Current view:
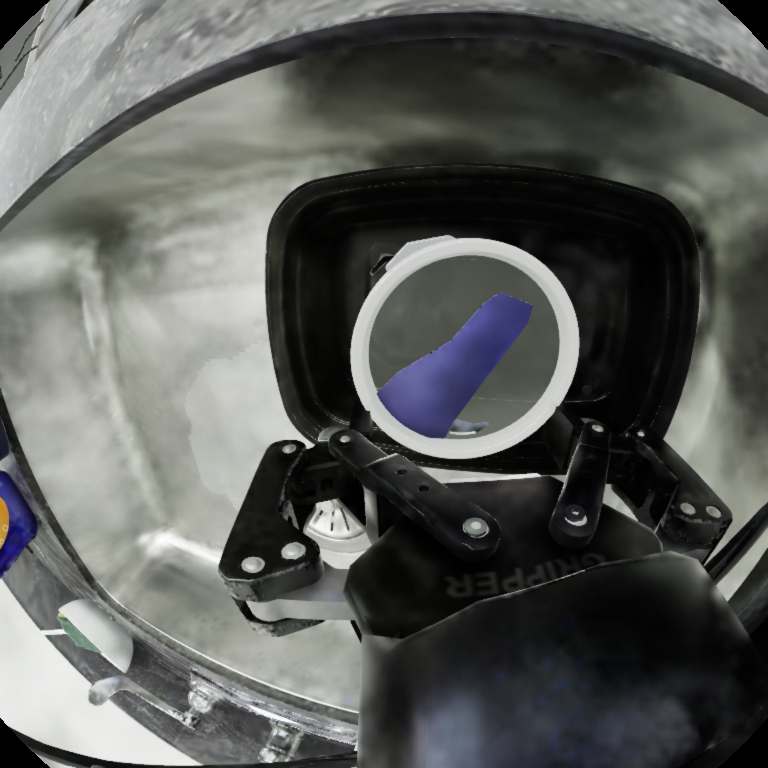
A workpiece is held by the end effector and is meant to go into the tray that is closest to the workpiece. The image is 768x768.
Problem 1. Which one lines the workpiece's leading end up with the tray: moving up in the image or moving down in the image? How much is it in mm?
7 mm up
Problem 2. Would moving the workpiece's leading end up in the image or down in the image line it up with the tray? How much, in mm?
7 mm up
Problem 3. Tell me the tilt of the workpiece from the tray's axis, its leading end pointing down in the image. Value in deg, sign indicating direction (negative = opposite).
-4
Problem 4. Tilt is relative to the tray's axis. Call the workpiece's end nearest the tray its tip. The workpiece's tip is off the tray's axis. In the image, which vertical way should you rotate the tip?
Down
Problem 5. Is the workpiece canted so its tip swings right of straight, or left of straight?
Left
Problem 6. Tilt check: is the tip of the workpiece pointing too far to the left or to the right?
left
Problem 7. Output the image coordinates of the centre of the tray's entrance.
[487, 332]
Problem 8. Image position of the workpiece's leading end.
[464, 359]
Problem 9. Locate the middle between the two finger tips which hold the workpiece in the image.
[453, 400]
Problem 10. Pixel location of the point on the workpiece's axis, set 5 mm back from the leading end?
[466, 364]
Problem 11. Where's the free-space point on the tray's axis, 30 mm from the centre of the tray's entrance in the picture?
[491, 349]
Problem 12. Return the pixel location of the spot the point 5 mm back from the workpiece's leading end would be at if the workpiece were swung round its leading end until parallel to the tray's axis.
[463, 363]
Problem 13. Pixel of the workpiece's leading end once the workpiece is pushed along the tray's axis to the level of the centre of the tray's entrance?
[464, 344]
